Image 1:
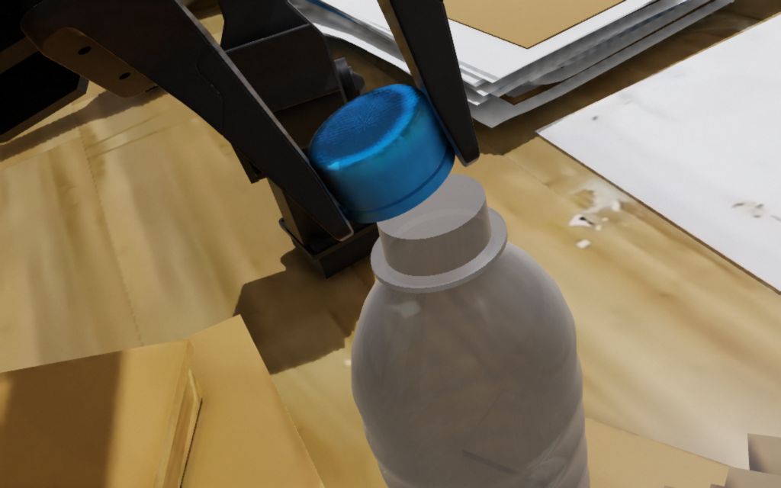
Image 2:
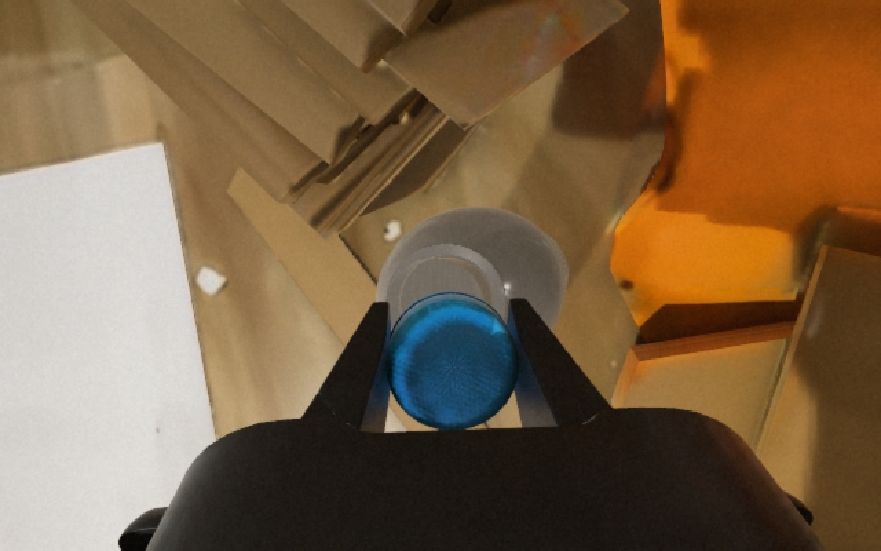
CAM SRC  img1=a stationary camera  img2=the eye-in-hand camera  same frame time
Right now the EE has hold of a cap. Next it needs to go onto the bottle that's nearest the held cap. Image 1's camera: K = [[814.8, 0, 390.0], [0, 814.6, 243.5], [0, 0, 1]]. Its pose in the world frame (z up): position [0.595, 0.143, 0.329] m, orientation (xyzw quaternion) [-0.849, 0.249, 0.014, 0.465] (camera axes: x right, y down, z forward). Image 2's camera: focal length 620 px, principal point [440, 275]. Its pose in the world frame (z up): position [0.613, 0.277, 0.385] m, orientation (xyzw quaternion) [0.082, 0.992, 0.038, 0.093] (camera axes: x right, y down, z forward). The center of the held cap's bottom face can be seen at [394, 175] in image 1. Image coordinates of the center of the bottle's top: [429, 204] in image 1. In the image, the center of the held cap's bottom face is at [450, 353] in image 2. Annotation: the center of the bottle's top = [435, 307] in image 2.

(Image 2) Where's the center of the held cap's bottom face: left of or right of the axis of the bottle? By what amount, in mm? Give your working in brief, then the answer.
Leading end at [450, 353], bottle at [435, 307]
Gap along the axis ≈ 4.1 mm
Pushed straight on, it lands at [452, 349]
Its miss has a component of 17.6 px right
Scale that way ≈ 3.75 px/mm
Offset = 17.6 / 3.75 = 4.7 mm
Answer: right, 4.7 mm
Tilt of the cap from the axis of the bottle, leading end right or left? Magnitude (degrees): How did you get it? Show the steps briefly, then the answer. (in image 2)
Leading end at [450, 353]
10 mm back along its center line: [452, 361]
If it were straight, that would be at [443, 361]
The difference has a component of 8.8 px right
At about 4.11 px/mm, that's 8.8 / 4.11 = 2.1 mm
Its rear end leans asin(2.1 / 10) = 12° that way, so its leading end points left
Answer: left, 12 degrees
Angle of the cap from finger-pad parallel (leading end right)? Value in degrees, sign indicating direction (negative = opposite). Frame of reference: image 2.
-1
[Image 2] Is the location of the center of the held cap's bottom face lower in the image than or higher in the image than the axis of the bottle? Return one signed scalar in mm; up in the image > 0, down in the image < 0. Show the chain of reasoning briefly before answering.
Leading end at [450, 353], bottle at [435, 307]
Gap along the axis ≈ 4.1 mm
Pushed straight on, it lands at [452, 349]
Its miss has a component of 41.7 px down in the image
Scale that way ≈ 3.77 px/mm
Offset = 41.7 / 3.77 = 11.1 mm
Answer: -11.1
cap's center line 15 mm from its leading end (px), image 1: [365, 128]
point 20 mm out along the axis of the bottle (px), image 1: [409, 130]
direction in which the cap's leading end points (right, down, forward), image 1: [0.45, 0.68, 0.58]
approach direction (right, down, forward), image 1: [0.26, 0.78, 0.57]
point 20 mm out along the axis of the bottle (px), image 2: [419, 319]
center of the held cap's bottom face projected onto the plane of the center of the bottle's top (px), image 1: [398, 190]
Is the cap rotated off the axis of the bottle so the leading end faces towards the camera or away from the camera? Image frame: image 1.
away
